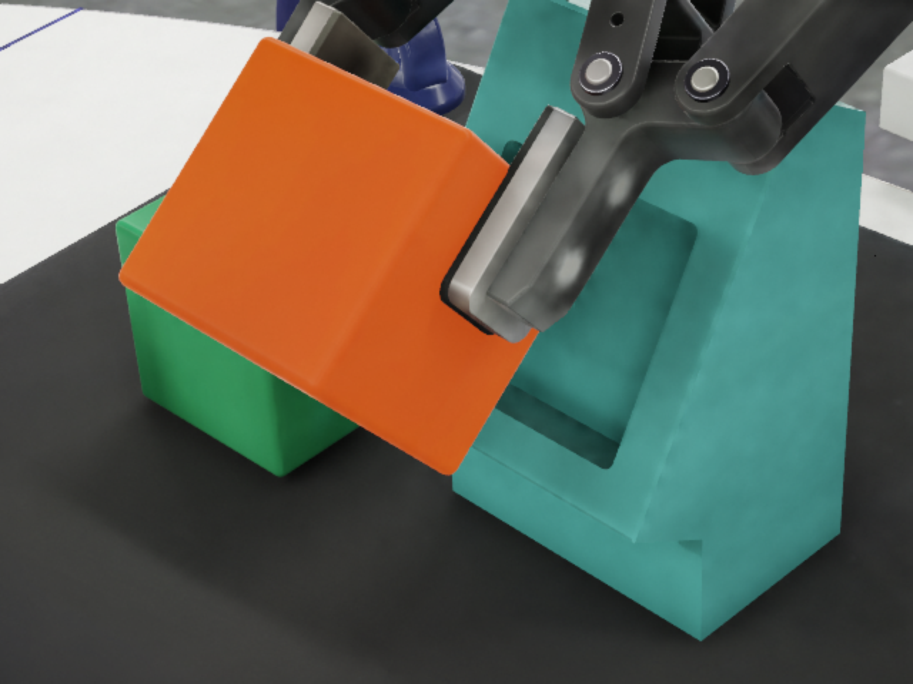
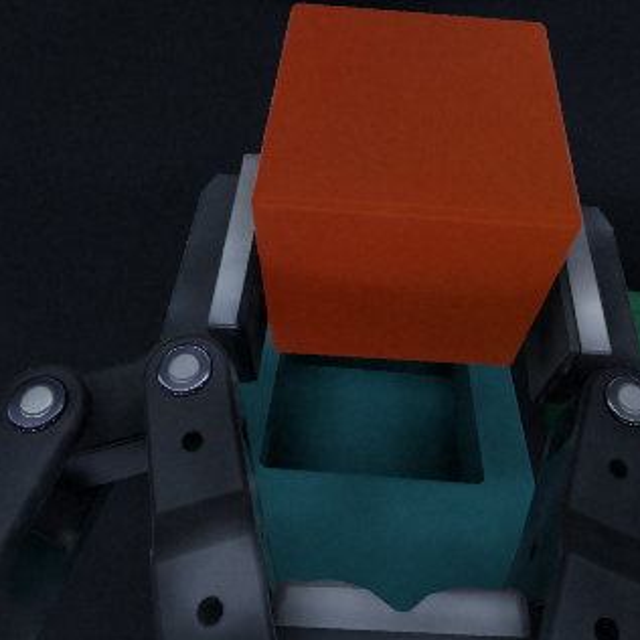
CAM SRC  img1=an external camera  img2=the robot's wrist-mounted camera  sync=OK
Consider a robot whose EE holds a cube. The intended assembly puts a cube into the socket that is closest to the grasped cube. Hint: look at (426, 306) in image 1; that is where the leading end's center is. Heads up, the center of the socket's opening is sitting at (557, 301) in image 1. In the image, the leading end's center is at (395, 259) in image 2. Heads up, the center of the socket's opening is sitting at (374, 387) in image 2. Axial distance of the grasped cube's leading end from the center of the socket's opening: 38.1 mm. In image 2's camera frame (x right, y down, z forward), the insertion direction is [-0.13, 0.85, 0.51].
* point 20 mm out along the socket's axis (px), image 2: (384, 328)

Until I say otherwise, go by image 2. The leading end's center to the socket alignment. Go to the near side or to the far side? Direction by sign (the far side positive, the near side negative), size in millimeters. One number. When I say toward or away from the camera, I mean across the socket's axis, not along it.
-3.1

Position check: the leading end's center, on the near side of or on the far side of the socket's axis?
far side
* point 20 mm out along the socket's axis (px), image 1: (493, 296)

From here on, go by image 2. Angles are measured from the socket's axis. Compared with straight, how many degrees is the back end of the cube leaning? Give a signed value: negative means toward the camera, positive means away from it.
-20°

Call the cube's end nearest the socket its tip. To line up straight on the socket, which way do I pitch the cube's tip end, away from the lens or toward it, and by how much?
Toward the lens, 20°
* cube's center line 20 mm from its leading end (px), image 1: (373, 268)
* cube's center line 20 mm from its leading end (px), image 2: (403, 205)
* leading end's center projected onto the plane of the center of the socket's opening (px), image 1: (551, 315)
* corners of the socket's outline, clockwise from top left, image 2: (288, 310), (462, 327), (485, 485), (258, 466)

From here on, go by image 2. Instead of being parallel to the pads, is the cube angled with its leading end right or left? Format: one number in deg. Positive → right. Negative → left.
0
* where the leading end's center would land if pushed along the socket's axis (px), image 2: (375, 377)

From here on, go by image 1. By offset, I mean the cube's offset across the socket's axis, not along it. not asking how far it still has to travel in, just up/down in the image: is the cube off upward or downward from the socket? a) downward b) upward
a

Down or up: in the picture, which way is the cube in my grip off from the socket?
down
